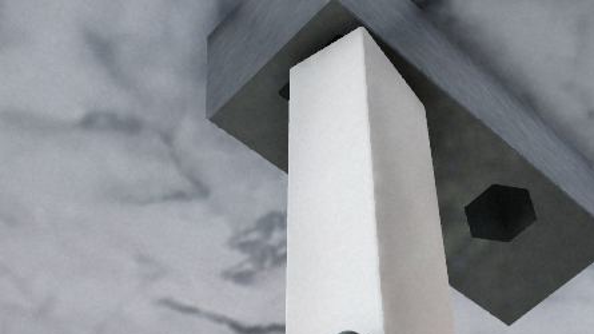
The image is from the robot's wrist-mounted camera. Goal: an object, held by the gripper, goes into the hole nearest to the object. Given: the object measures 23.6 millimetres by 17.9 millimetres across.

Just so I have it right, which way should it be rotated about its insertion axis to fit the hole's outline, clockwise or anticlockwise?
Anticlockwise

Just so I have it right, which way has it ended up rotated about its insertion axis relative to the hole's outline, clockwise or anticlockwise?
Clockwise

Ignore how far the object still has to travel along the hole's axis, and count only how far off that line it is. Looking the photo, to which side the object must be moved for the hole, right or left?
Left

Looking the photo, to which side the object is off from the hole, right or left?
Right

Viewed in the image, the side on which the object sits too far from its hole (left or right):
Right

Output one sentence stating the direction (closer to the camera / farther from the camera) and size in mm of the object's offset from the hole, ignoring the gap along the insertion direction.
The object is 4 mm closer to the camera.

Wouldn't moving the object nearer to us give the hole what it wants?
No

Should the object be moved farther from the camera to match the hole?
Yes

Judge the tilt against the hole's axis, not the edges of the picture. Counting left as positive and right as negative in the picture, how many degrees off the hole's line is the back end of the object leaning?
3.1°
